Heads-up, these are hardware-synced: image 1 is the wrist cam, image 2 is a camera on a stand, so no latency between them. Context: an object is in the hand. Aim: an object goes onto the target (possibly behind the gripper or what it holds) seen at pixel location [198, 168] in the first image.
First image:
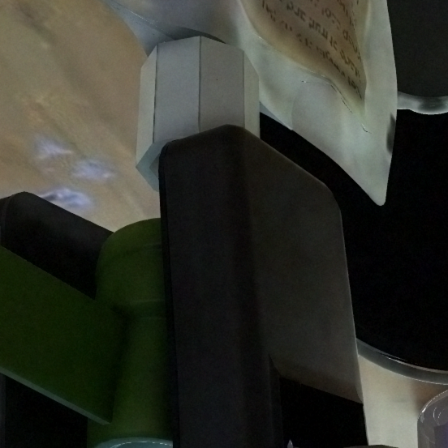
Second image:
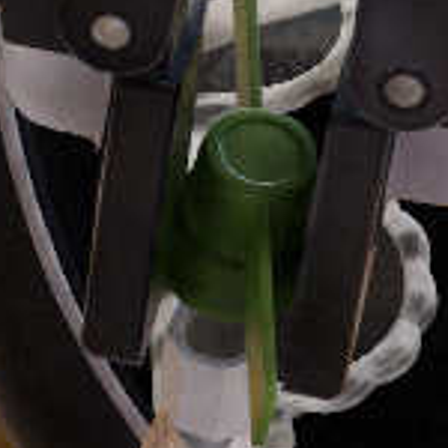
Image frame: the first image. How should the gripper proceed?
Tilt the object's back end 9° right and 2° farther from the camera, pivoting on its leading end. Shift the object 0.7 mm closer to the camera. Then slide it straight on.
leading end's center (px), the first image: (194, 266)
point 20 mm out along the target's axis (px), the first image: (196, 352)
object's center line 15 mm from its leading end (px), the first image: (166, 411)
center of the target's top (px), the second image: (220, 328)
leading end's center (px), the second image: (233, 261)
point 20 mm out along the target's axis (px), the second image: (233, 204)
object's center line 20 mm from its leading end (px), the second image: (263, 151)
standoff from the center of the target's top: 10.8 mm
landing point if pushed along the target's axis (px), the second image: (226, 327)
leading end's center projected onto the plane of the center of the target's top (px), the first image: (195, 172)

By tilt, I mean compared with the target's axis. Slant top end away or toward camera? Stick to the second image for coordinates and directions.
away

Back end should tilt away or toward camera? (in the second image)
away
